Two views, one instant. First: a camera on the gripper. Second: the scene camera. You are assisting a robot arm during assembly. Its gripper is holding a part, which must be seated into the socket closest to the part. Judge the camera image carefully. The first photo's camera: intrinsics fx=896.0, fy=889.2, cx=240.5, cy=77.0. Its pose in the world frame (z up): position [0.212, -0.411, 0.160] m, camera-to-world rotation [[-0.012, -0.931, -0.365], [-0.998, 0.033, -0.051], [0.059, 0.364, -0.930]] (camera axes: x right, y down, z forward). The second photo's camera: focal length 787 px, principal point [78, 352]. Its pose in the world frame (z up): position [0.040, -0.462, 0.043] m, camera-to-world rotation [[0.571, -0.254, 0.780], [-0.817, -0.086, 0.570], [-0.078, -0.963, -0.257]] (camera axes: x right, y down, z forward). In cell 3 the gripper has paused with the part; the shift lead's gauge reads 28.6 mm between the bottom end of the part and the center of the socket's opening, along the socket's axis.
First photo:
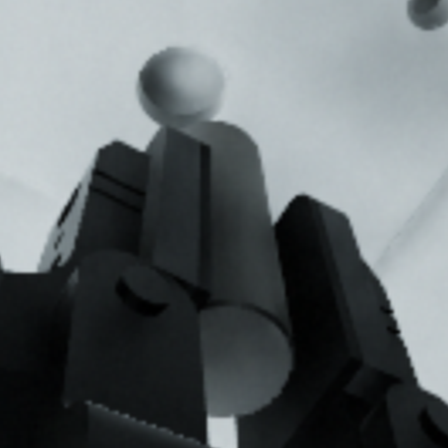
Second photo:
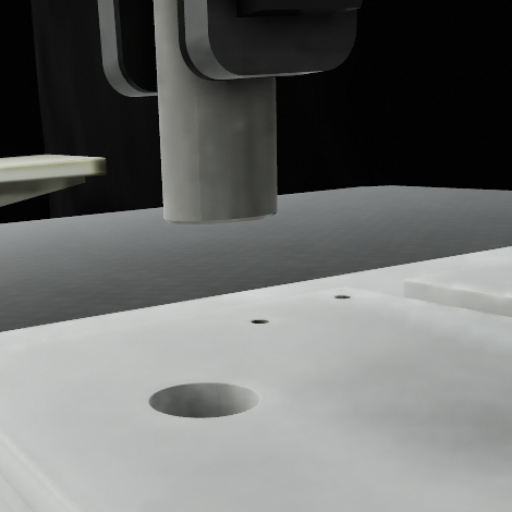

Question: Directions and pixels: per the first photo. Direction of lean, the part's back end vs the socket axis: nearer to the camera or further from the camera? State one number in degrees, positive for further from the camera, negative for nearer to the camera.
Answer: -0.3
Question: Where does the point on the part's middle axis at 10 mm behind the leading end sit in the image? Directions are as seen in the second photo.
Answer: [217, 146]
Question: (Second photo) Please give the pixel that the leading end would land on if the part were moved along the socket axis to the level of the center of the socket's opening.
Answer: [225, 405]
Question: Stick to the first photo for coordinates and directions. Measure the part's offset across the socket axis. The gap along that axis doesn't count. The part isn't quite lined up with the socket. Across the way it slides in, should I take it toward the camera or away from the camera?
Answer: toward
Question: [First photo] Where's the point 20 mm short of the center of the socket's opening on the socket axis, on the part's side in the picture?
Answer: [182, 133]
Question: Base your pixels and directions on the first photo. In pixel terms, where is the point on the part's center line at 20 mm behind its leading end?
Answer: [215, 227]
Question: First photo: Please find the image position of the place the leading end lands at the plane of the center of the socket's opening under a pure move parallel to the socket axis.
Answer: [207, 96]
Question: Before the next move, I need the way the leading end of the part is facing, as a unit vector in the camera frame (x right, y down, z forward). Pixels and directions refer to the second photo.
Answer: [0.08, 0.97, 0.25]
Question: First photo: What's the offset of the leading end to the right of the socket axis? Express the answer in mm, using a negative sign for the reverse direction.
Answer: 4.6
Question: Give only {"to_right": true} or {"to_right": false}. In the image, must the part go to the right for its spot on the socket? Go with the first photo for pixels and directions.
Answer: {"to_right": false}
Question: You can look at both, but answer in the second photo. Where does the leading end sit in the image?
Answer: [220, 218]
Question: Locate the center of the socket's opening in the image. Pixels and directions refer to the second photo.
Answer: [203, 398]
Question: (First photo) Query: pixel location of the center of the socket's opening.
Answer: [182, 89]
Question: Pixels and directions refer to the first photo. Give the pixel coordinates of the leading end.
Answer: [211, 164]
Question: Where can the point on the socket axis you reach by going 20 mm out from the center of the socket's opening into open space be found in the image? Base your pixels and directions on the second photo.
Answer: [199, 273]
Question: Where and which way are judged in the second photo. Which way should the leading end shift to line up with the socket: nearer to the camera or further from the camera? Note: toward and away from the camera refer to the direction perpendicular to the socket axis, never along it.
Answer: Further
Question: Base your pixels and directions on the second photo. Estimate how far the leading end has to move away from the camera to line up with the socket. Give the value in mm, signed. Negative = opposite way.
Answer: 3.6
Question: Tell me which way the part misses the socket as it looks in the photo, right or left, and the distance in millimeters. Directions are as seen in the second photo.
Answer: Right, 3.4 millimeters
